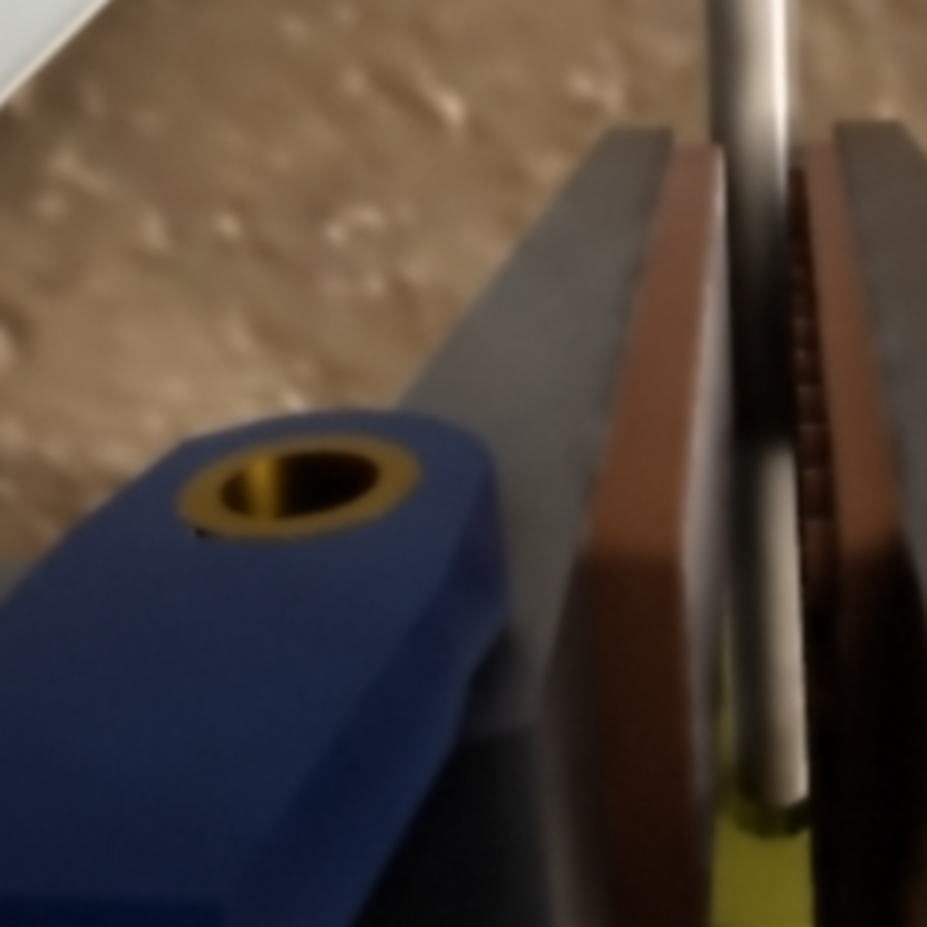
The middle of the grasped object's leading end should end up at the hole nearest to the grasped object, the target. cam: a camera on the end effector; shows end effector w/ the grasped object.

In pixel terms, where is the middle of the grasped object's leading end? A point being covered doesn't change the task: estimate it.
(772, 787)

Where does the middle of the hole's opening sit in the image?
(773, 806)

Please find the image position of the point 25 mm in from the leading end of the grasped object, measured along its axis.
(763, 475)

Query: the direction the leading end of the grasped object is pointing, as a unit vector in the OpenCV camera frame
[0.03, 0.94, 0.33]

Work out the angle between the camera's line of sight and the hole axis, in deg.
50

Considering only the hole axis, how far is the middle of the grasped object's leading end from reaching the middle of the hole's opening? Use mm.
1.8 mm

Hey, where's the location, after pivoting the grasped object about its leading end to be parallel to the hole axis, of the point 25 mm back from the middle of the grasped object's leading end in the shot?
(761, 488)

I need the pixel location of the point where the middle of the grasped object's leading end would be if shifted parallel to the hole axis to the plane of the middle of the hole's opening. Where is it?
(773, 807)

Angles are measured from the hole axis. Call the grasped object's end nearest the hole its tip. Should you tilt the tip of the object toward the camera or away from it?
away

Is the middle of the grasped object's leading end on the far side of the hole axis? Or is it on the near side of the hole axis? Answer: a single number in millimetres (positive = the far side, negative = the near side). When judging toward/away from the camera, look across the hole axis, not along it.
-0.1
